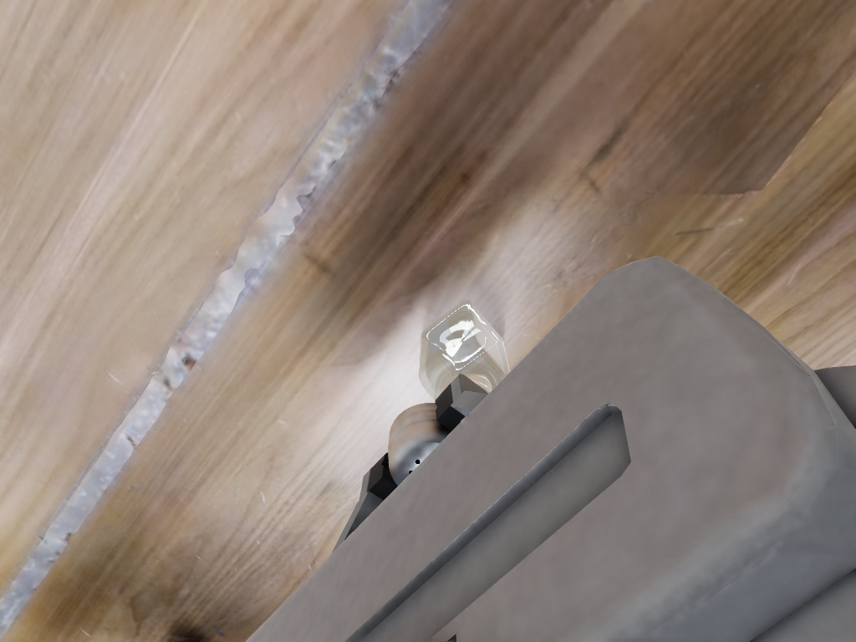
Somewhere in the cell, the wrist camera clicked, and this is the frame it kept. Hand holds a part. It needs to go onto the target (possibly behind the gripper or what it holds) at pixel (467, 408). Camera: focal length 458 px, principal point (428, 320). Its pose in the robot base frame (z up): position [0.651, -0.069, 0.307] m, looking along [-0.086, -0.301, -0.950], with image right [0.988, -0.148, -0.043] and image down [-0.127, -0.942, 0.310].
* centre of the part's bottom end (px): (429, 437)
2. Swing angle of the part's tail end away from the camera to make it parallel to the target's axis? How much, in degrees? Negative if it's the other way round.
-3
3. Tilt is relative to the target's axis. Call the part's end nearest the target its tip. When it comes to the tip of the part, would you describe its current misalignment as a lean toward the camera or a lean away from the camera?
Toward
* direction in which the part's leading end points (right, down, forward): [-0.02, -0.36, 0.93]
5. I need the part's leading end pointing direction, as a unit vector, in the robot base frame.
[-0.05, 0.07, -1.00]
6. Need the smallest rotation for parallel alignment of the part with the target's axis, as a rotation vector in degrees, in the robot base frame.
[-4, -3, 0]
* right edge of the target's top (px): (501, 408)
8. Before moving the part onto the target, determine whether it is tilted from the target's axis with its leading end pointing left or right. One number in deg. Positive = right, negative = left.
-3
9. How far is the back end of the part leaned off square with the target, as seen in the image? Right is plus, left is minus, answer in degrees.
3°
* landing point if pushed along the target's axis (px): (431, 409)
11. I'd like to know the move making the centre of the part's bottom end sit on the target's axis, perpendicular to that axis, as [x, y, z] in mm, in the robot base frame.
[16.4, -1.6, 0.0]
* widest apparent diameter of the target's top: 66 px
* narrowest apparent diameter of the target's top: 58 px
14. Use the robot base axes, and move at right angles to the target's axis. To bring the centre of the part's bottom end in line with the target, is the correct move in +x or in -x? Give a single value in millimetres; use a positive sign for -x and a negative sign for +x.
-16.4
